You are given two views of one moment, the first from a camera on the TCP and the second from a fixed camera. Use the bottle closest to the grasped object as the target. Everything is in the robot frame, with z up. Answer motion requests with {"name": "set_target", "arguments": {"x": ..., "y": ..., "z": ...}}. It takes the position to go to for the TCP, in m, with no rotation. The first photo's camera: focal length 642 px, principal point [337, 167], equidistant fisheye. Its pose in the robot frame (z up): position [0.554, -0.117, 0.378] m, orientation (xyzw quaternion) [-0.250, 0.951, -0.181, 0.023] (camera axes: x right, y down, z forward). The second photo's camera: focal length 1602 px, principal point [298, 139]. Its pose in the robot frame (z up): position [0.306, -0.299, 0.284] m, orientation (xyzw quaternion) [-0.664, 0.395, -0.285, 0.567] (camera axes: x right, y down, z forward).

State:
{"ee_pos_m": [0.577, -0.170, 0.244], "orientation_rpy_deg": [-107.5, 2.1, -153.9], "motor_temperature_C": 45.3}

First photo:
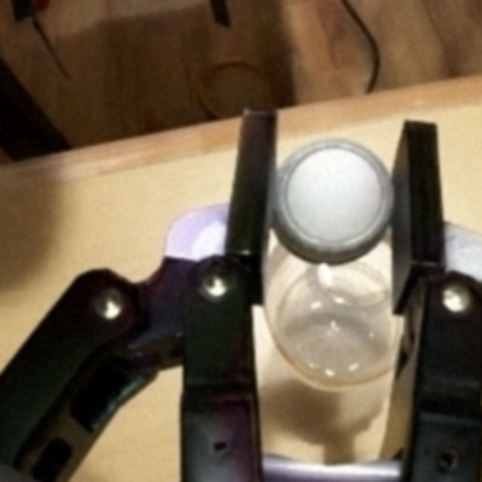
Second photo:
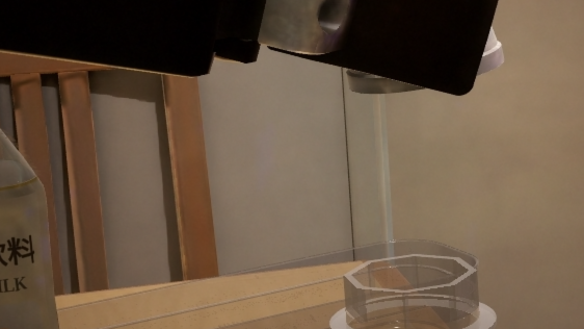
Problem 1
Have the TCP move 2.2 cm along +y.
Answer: {"name": "set_target", "arguments": {"x": 0.577, "y": -0.148, "z": 0.244}}
